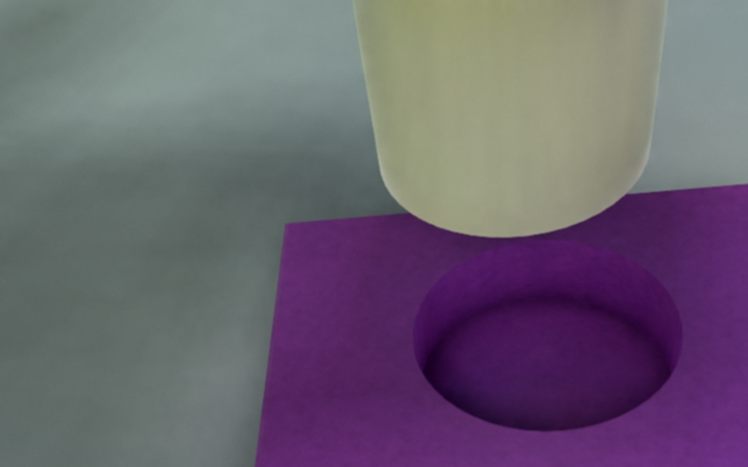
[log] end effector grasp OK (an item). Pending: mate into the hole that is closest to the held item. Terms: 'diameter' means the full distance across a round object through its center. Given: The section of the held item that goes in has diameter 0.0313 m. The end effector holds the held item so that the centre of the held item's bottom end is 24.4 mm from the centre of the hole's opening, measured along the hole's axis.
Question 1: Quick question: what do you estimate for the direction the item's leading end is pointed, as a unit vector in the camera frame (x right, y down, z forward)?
[0.18, 0.65, 0.74]

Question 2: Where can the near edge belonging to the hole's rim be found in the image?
(545, 431)

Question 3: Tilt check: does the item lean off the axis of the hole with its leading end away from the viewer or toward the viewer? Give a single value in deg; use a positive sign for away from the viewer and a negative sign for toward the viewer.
0.4

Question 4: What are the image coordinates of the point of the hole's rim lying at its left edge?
(412, 329)

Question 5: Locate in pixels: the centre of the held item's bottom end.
(510, 165)

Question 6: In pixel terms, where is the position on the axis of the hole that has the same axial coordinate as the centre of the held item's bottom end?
(545, 184)

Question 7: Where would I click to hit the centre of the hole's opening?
(543, 328)

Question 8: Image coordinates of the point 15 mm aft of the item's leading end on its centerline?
(508, 54)

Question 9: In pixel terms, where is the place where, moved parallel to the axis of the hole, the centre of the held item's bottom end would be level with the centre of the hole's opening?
(513, 308)

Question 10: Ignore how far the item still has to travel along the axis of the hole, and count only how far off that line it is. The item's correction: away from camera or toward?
Toward the camera.

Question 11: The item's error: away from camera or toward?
Away from the camera.
